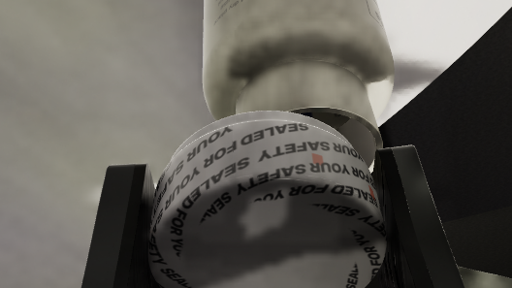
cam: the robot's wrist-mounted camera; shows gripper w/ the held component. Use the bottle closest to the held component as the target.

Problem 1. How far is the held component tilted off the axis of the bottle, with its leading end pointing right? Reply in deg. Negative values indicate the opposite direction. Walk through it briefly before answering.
Leading end at (264, 185)
10 mm back along its center line: (267, 227)
If it were straight, that would be at (267, 232)
The difference has a component of 0.8 px right
At about 5.68 px/mm, that's 0.8 / 5.68 = 0.1 mm
Its back end leans asin(0.1 / 10) = 1° that way, so its leading end points left
=> -1
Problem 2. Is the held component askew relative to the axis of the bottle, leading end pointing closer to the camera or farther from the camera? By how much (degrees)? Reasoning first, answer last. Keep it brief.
If it were straight, the held component would be seen about 55° from end-on
It's seen about 46° from end-on
Its back end leans 55 - 46 = 9° closer to the camera, so its leading end points farther from the camera
=> Farther, 9°
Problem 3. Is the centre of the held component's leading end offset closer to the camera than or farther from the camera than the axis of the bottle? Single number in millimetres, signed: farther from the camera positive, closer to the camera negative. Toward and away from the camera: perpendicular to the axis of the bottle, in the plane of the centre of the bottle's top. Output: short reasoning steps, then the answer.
Leading end at (264, 185), bottle at (308, 158)
Gap along the axis ≈ 14.0 mm
Pushed straight on, it lands at (261, 129)
Its miss has a component of 33.8 px closer to the camera
Scale that way ≈ 2.99 px/mm
Offset = 33.8 / 2.99 = 11.3 mm
=> -11.3
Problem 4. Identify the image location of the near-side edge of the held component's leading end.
(254, 109)
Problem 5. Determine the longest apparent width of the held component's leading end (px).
198 px
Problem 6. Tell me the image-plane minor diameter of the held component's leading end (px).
138 px
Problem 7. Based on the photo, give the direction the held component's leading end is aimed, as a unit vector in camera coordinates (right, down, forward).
[-0.09, -0.64, 0.76]
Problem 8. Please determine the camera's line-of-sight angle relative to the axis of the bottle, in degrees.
53°
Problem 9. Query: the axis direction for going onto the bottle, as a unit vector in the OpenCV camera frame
[-0.08, -0.75, 0.66]
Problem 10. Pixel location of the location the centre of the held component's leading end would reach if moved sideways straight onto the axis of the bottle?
(315, 213)
